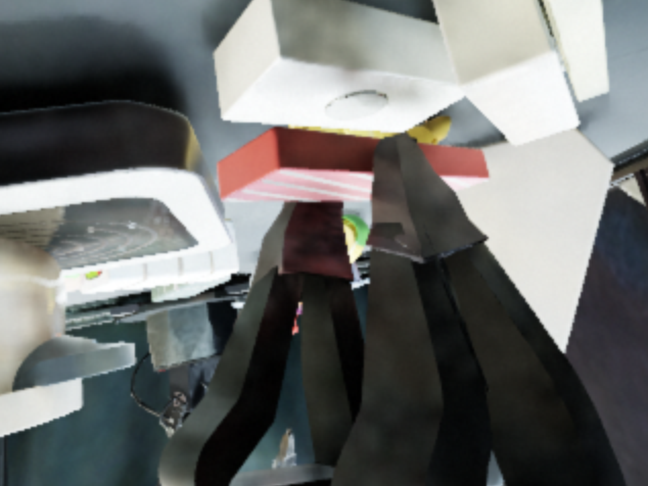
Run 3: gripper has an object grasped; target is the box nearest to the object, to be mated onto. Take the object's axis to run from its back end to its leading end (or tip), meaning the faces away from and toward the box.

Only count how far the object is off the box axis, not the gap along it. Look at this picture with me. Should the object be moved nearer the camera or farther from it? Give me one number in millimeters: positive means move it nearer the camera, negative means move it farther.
-10 mm
